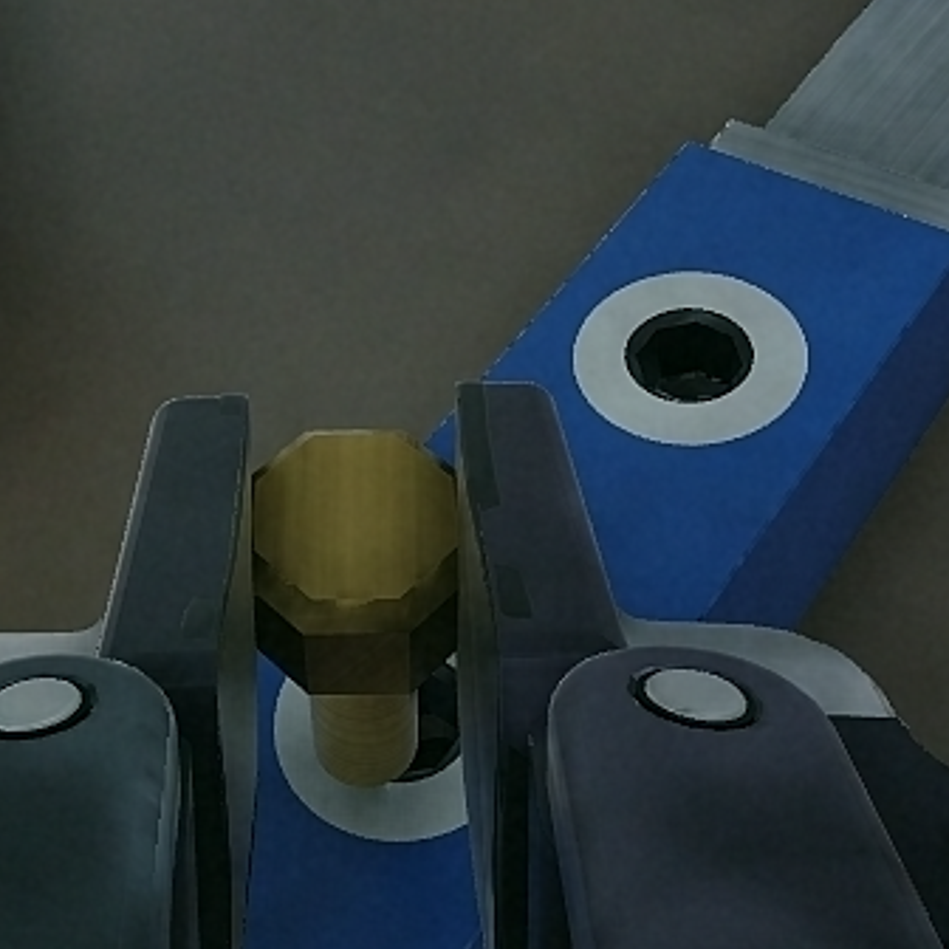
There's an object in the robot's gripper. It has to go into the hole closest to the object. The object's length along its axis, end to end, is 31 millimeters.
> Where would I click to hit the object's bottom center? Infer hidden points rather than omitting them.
[365, 751]
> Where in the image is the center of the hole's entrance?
[402, 714]
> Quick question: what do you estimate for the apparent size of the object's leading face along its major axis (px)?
97 px
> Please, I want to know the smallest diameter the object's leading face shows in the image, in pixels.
89 px
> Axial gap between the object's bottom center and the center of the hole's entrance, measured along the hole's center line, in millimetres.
3 mm
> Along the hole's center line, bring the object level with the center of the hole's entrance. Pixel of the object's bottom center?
[371, 768]
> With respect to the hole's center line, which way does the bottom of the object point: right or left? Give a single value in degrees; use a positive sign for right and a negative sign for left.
-7
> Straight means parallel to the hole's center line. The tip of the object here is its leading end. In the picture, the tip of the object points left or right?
left
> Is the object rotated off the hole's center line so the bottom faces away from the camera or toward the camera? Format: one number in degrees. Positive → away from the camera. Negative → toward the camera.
2
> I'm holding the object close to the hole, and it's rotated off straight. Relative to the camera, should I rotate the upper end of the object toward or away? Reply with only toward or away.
away
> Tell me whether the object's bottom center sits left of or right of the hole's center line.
Left
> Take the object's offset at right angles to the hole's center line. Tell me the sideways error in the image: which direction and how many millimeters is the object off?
Left, 4 mm
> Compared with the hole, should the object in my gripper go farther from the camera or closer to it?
It should go farther from the camera.
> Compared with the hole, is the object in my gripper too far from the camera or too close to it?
It's too close to the camera.
